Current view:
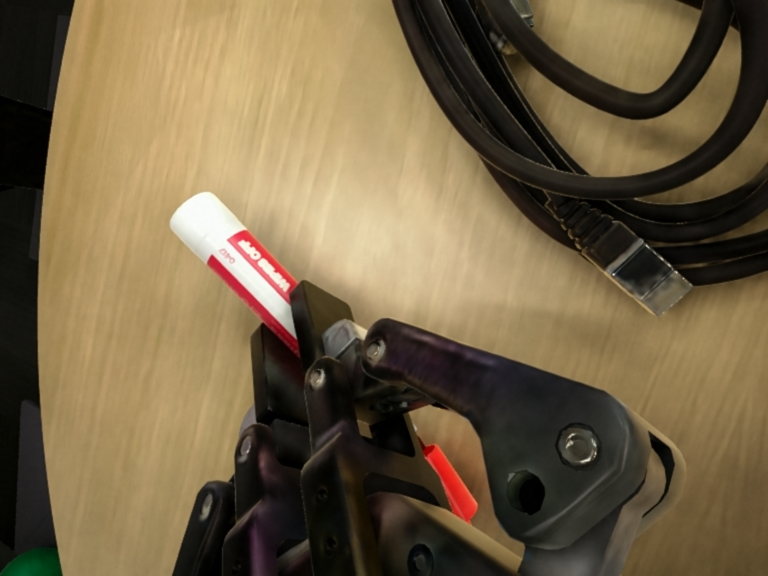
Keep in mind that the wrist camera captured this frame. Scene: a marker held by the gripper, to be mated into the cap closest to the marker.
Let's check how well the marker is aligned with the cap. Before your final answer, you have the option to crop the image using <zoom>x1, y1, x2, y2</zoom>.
<zoom>370, 430, 470, 530</zoom>
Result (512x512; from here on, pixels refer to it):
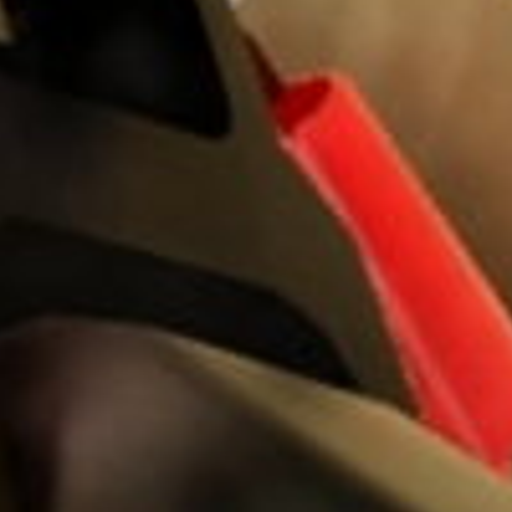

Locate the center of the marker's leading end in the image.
(273, 98)

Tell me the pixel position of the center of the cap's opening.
(244, 137)

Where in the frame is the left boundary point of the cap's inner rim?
(154, 196)

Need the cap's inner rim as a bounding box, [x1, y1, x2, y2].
[154, 78, 334, 199]

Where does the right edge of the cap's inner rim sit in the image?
(333, 80)

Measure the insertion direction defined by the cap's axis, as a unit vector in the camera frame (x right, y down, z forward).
[0.51, 0.85, -0.14]

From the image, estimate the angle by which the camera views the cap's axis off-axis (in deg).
78°

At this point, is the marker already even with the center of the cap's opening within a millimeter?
yes

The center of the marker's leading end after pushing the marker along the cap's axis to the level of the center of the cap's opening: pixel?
(279, 109)

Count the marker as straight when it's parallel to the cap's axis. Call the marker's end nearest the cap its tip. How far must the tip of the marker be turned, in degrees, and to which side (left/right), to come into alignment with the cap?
14 degrees, left

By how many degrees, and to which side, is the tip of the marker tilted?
14° to the right

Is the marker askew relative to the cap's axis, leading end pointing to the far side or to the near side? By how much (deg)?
far side, 8°

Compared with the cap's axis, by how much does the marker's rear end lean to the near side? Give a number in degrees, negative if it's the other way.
8

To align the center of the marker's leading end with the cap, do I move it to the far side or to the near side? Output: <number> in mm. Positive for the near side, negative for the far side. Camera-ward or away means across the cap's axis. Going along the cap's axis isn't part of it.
2

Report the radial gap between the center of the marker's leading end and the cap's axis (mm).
3 mm
